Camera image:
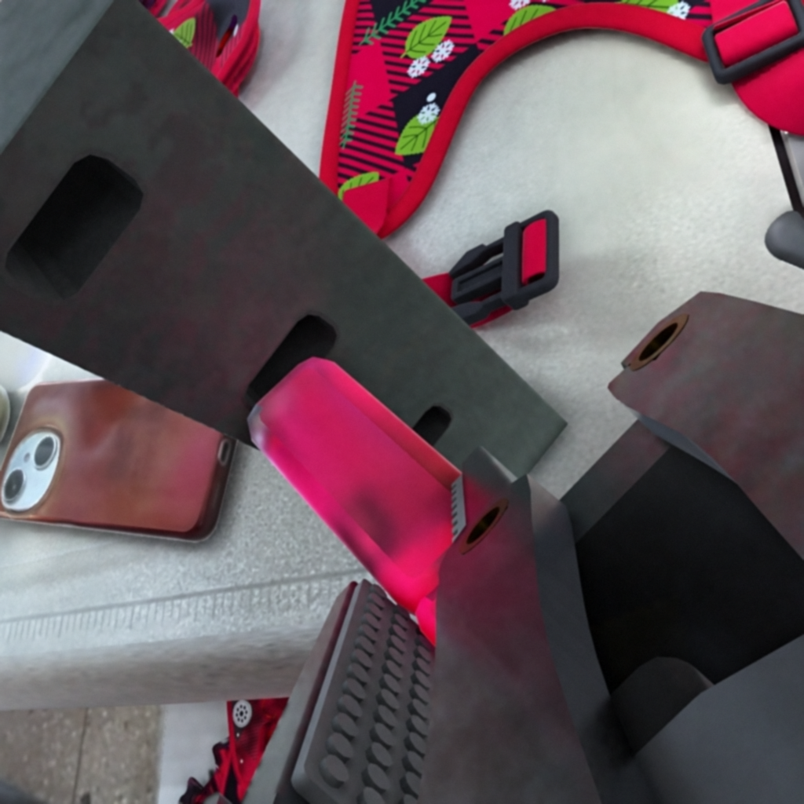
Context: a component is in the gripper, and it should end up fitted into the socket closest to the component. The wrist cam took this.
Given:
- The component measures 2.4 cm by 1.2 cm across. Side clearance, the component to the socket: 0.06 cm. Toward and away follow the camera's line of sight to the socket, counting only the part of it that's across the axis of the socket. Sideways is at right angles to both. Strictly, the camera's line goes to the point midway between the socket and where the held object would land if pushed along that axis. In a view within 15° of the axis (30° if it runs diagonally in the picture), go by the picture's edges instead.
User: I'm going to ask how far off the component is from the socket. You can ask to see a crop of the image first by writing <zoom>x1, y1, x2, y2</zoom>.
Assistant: <zoom>170, 240, 530, 600</zoom>
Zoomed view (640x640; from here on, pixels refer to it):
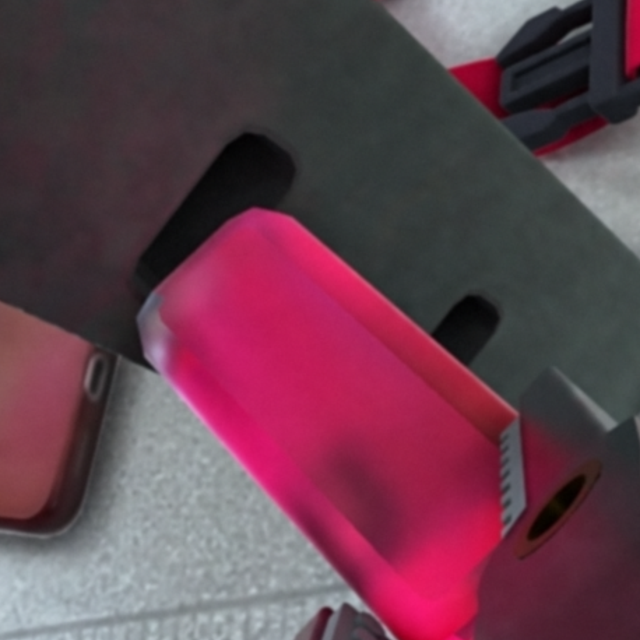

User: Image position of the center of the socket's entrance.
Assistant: (216, 223)

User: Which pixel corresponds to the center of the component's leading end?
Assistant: (205, 273)

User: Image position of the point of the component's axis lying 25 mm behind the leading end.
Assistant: (319, 386)

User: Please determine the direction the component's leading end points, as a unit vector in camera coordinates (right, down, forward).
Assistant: [-0.60, -0.51, 0.61]

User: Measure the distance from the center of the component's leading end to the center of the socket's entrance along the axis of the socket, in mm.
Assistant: 5.5 mm

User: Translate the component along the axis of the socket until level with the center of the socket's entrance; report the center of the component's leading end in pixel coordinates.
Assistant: (183, 251)

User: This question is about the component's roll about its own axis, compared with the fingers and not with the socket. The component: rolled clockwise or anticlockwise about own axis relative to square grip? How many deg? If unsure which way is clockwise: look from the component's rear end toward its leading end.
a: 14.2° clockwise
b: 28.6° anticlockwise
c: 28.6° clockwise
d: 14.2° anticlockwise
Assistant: a

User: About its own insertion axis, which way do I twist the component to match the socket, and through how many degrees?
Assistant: Counterclockwise, through 12.7 degrees.

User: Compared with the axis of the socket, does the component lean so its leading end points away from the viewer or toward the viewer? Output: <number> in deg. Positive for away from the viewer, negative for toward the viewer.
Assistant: -0.8

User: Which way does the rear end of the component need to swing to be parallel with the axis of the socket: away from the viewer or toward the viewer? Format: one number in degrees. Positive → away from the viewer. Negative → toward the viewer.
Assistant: -0.8
